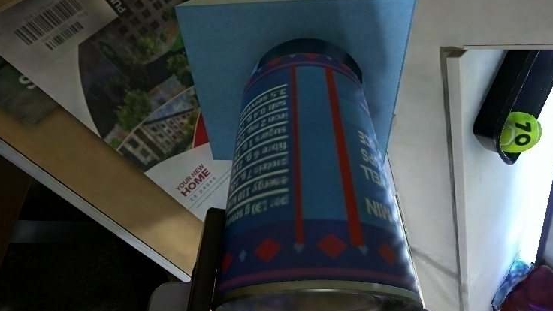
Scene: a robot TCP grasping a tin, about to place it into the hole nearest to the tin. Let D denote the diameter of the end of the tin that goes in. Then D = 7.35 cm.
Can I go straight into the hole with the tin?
No. Tilt the tin's rear end 9° to the left and 14° toward the viewer, pivoting on its leading end. Shift the tin 1.6 mm to the right and 3.4 mm away from the viewer. Then guide it straight in.
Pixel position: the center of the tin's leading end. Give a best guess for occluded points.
(301, 105)
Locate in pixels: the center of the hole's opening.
(305, 98)
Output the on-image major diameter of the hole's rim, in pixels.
117 px
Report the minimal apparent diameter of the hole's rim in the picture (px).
108 px
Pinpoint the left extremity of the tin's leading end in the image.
(241, 103)
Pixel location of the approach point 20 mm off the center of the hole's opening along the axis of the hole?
(303, 113)
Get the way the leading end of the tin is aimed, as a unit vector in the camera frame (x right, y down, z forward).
[0.01, -0.78, 0.62]
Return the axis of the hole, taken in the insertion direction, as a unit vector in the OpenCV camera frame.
[0.14, -0.59, 0.79]
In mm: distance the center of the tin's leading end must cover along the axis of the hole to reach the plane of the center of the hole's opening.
17.5 mm
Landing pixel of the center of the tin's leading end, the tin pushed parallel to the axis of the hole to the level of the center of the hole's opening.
(303, 93)
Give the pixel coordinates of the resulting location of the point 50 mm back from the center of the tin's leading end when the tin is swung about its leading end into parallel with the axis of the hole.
(293, 154)
